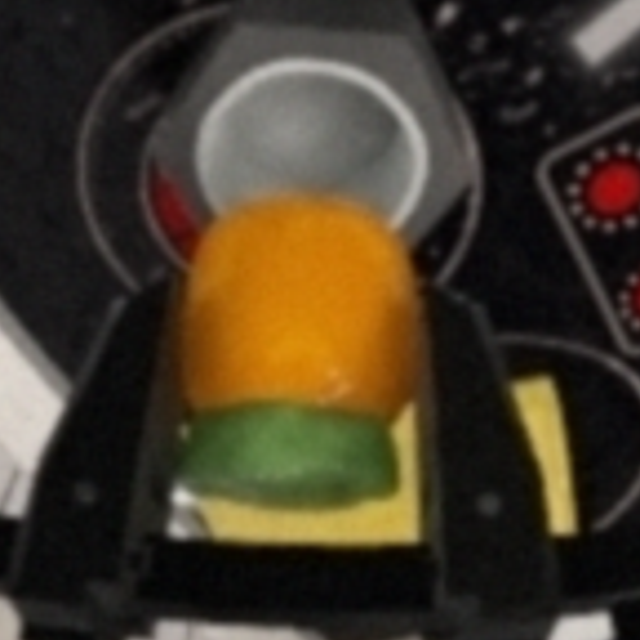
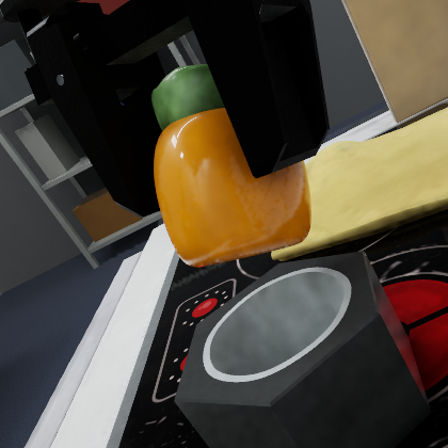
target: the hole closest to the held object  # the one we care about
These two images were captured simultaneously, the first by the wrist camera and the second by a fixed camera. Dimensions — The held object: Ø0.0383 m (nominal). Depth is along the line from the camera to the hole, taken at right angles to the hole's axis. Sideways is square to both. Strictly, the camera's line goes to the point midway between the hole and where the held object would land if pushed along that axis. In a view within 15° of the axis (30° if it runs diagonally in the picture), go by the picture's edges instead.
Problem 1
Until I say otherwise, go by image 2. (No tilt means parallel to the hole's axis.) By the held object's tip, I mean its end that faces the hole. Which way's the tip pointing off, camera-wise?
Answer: Toward the camera.

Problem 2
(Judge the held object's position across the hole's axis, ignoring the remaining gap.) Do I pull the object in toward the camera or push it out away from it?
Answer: Pull it in toward the camera, 2 mm.

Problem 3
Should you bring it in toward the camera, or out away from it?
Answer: In toward the camera

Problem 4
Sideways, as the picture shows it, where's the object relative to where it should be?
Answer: Too far right

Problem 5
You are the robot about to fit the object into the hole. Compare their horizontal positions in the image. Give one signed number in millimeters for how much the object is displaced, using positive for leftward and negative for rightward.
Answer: -2 mm

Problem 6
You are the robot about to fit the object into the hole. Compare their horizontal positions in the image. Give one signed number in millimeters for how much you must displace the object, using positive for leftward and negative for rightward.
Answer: +2 mm

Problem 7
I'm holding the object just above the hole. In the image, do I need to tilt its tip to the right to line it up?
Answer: Yes

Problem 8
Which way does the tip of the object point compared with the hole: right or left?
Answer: Left

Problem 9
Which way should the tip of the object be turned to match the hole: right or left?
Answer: Right
